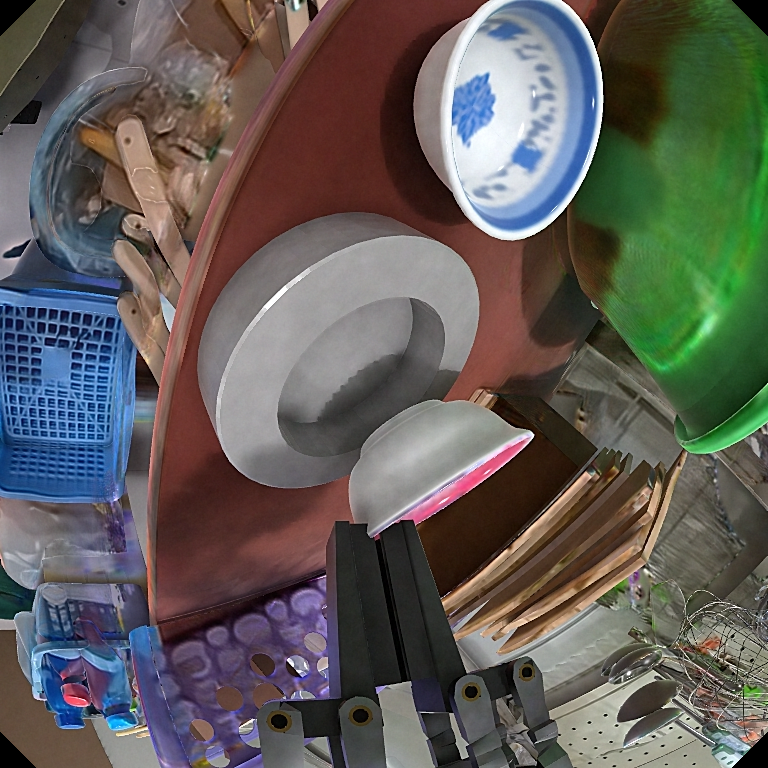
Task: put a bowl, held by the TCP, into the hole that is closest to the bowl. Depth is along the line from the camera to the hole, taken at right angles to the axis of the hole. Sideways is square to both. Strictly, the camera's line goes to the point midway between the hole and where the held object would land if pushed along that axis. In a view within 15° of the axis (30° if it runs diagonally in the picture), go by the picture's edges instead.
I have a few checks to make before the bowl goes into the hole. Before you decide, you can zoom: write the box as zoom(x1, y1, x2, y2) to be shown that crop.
zoom(160, 260, 540, 640)
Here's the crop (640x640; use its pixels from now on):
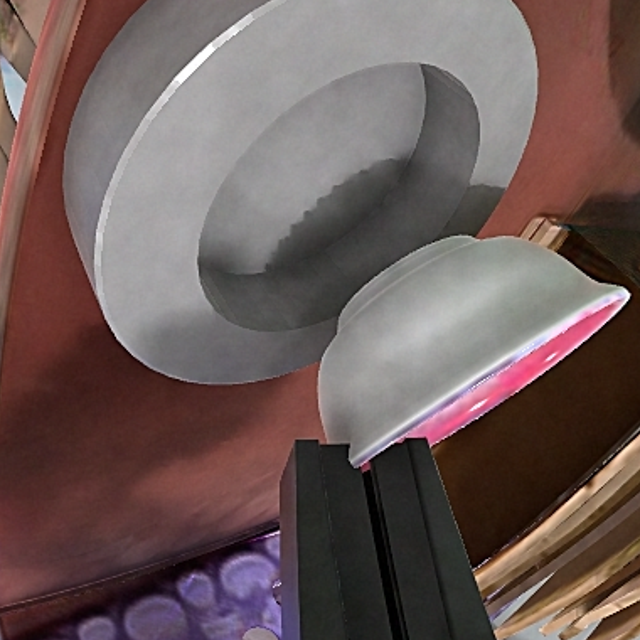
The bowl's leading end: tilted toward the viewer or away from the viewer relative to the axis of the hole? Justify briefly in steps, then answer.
If it were straight, the bowl would be seen about 64° from end-on
It's seen about 73° from end-on
Its rear end leans 73 - 64 = 9° away from the viewer, so its leading end points toward the viewer
So: Toward
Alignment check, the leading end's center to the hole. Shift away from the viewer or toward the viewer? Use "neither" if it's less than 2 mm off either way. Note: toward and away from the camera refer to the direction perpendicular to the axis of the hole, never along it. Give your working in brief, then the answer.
Leading end at (408, 286), hole at (353, 213)
Gap along the axis ≈ 7.4 mm
Pushed straight in, it lands at (391, 267)
Its miss has a component of 65.5 px away from the viewer
Scale that way ≈ 2.15 px/mm
Offset = 65.5 / 2.15 = 30.5 mm
So: Toward
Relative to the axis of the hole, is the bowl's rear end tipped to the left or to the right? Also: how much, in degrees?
8° left
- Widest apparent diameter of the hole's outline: 334 px
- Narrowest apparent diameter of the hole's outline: 198 px
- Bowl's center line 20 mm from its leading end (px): (450, 350)
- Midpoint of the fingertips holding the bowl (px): (352, 474)
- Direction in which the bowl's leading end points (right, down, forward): [-0.50, -0.75, 0.42]
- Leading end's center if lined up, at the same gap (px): (373, 234)
